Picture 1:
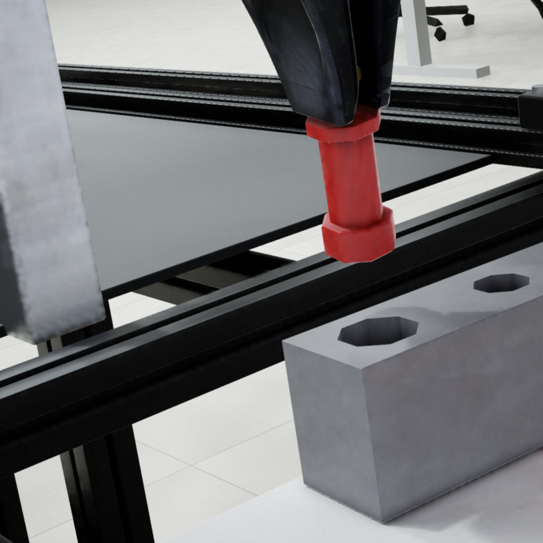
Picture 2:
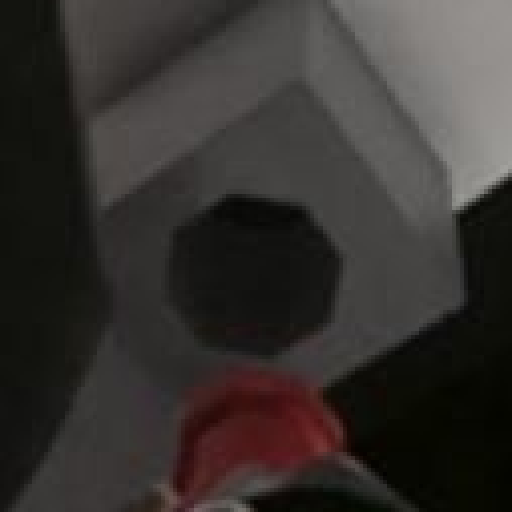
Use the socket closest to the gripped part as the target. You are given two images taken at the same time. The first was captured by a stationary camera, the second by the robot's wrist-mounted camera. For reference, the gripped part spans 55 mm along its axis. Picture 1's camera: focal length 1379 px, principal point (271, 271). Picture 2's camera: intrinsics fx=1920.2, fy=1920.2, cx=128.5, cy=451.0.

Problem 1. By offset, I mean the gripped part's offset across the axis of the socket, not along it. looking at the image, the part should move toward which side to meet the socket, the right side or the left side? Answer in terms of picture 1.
the right side

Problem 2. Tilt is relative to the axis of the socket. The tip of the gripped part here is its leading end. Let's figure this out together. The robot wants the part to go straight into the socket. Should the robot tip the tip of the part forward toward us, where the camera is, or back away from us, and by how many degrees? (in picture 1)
Forward toward us, 11 degrees.

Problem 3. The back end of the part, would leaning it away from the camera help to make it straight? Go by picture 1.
Yes

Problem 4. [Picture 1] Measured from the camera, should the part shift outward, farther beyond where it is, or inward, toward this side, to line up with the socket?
Inward

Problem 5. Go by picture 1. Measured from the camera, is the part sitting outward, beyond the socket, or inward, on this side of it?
Outward

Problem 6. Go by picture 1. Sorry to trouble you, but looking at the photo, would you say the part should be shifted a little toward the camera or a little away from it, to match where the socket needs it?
toward
